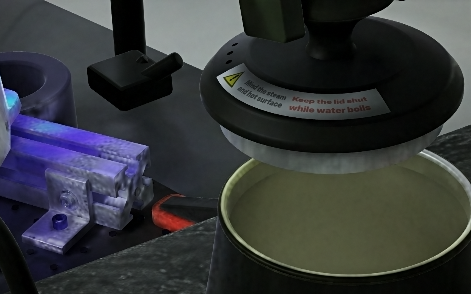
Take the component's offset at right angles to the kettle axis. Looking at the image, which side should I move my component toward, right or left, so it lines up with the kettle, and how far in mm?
Right, 5 mm
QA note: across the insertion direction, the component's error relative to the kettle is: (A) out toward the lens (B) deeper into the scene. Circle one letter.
B
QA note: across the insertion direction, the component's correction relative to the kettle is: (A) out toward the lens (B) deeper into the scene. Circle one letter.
A
